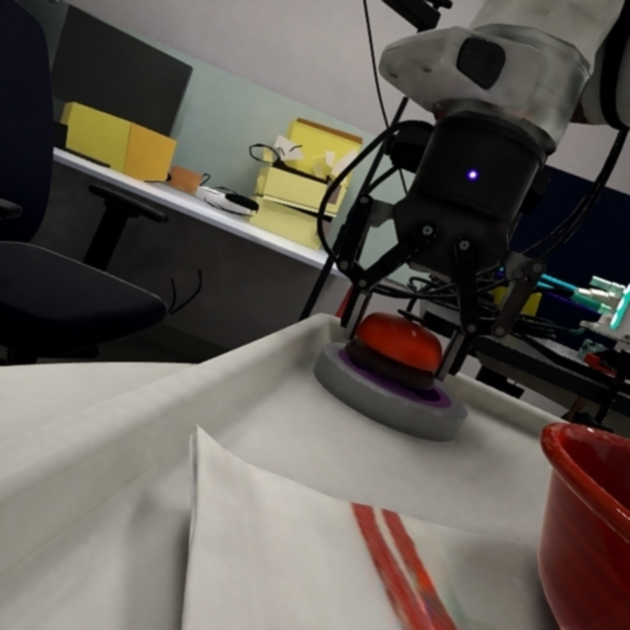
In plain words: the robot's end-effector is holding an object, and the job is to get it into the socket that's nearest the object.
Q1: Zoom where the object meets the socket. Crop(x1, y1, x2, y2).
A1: crop(310, 260, 490, 440)
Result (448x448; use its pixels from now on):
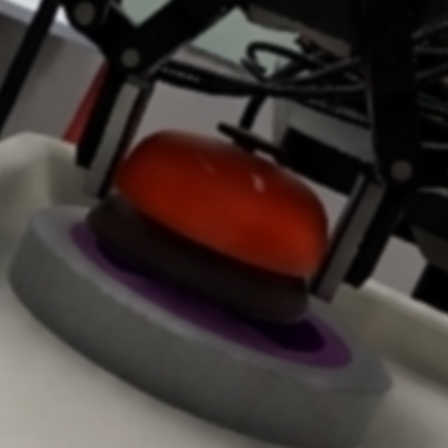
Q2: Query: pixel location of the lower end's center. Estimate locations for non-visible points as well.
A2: (193, 267)
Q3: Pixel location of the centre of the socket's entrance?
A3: (208, 288)
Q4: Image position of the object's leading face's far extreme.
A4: (203, 246)
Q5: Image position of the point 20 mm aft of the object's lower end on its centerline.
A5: (219, 207)
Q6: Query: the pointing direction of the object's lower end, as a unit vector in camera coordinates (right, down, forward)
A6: [-0.37, 0.91, 0.18]
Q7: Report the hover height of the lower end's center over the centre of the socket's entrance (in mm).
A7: 3.2
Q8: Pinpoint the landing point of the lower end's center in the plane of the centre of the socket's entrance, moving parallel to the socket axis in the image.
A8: (188, 276)
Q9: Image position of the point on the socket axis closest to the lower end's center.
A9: (213, 279)
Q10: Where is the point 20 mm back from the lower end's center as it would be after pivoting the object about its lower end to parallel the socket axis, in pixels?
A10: (220, 207)
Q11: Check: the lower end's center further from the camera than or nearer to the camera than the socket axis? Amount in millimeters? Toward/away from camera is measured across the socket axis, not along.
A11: Unclear from this view: probably between 0.0 mm and 14.0 mm further. I'd look again from closer, or from another side.
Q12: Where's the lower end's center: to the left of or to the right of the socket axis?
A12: left
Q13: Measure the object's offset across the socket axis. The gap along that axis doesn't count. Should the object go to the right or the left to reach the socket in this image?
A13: The right
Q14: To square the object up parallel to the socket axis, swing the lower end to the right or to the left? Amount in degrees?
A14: 0 deg
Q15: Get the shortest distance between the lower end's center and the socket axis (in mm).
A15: 7.9
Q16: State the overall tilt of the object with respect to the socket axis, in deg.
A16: 0
